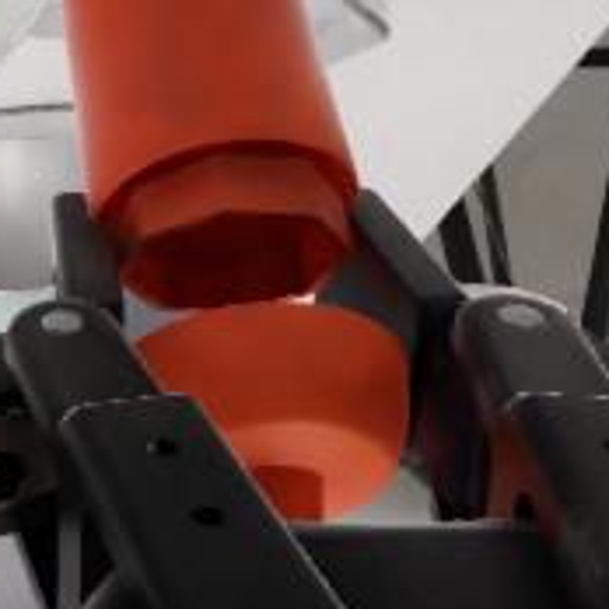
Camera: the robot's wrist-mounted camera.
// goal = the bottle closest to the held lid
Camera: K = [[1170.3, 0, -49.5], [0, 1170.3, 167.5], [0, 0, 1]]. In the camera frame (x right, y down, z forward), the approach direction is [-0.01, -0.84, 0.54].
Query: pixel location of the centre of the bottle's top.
(232, 267)
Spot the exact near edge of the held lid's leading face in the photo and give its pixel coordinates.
(237, 301)
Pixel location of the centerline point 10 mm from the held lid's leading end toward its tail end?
(263, 459)
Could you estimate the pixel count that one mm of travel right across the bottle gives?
8.1
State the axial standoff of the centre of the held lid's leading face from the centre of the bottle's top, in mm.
15.6 mm
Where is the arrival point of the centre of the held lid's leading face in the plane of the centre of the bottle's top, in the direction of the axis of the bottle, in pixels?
(232, 266)
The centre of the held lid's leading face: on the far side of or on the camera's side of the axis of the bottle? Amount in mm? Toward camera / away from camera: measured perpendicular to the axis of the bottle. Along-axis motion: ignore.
Camera's side, 0.3 mm
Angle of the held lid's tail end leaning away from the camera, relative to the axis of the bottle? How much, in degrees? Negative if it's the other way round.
-7
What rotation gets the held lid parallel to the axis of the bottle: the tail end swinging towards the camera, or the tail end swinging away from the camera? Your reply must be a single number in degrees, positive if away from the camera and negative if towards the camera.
+7
